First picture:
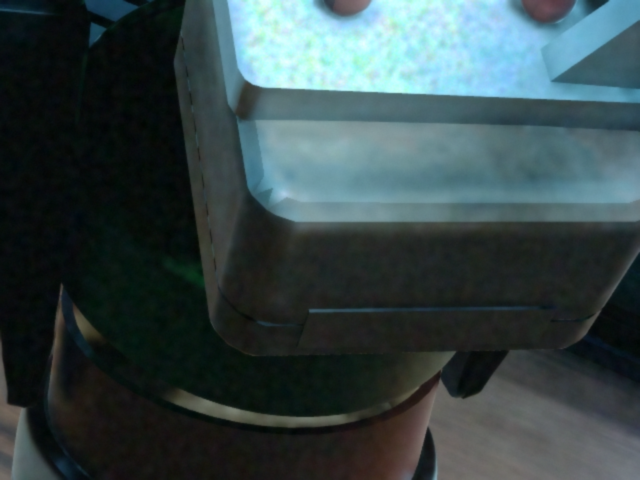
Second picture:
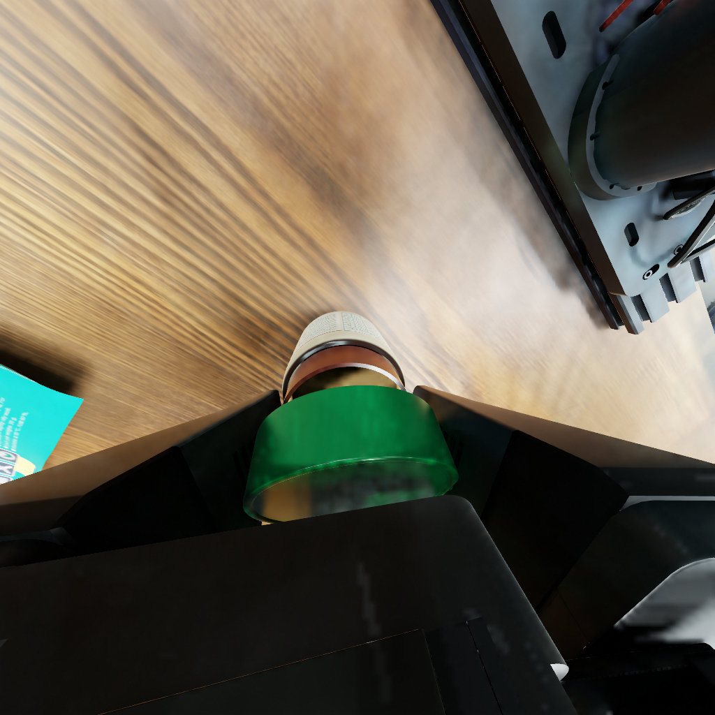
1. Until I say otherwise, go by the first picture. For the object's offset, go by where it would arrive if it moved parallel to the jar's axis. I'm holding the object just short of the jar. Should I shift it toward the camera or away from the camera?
I should shift it toward the camera.

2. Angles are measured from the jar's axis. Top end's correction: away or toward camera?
away

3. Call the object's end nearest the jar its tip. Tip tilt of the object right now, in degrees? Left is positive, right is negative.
+6°

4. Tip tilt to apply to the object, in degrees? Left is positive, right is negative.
-6°

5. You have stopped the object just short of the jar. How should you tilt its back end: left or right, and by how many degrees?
Left, 6°

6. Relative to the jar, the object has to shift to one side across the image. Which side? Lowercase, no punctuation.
right
